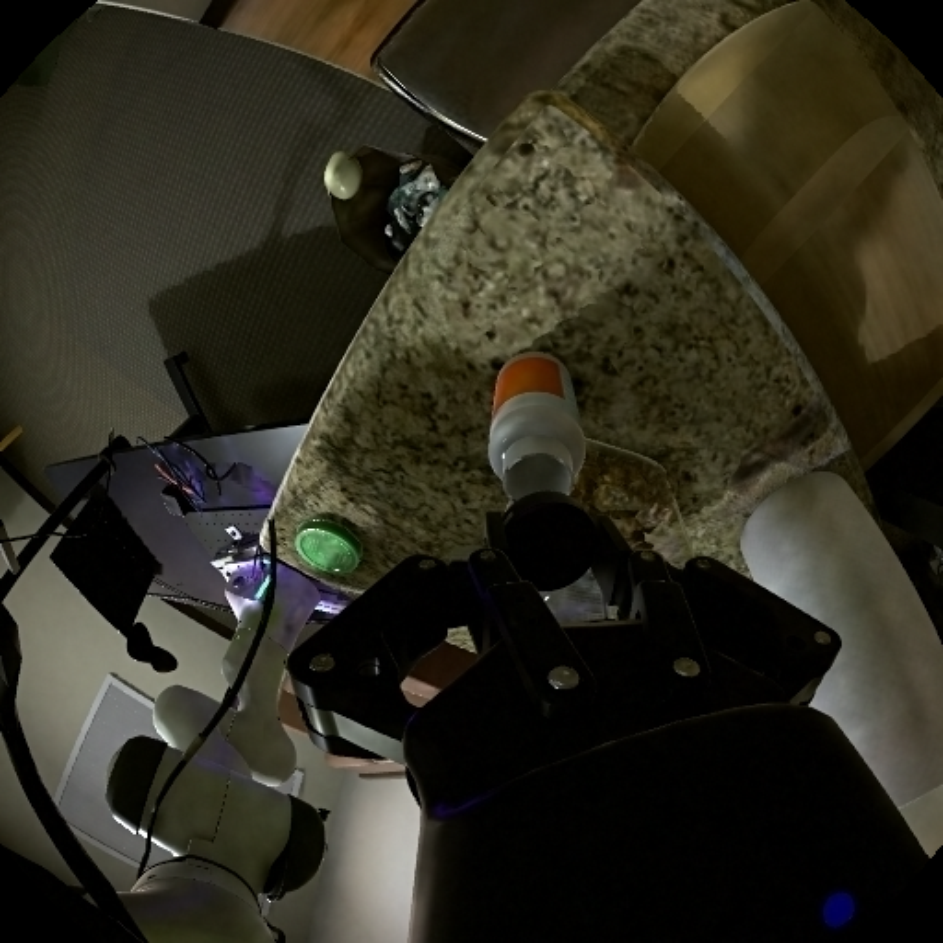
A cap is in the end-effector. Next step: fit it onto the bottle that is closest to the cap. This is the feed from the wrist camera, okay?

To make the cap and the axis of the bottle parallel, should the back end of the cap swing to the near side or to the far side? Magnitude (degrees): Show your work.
Leading end at (543, 534)
10 mm back along its center line: (548, 545)
If it were straight, that would be at (543, 552)
The difference has a component of 5.3 px to the near side
At about 1.63 px/mm, that's 5.3 / 1.63 = 3.3 mm
Its back end leans asin(3.3 / 10) = 19° that way, so its leading end points to the far side
Answer: Far side, 19°

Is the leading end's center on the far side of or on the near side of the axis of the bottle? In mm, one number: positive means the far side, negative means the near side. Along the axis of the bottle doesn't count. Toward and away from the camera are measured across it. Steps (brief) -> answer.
Leading end at (543, 534), bottle at (538, 482)
Gap along the axis ≈ 30.3 mm
Pushed straight on, it lands at (542, 487)
Its miss has a component of 5.3 px to the far side
Scale that way ≈ 1.62 px/mm
Offset = 5.3 / 1.62 = 3.3 mm
Answer: 3.3

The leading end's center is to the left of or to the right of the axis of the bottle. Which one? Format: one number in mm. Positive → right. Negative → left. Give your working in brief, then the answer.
Leading end at (543, 534), bottle at (538, 482)
Gap along the axis ≈ 30.3 mm
Pushed straight on, it lands at (542, 487)
Its miss has a component of 3.7 px right
Scale that way ≈ 2.11 px/mm
Offset = 3.7 / 2.11 = 1.8 mm
Answer: 1.8

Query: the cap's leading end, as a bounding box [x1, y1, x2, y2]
[496, 490, 588, 574]

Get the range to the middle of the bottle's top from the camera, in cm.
19.5 cm

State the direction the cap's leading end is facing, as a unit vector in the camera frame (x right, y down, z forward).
[-0.03, -0.31, 0.95]
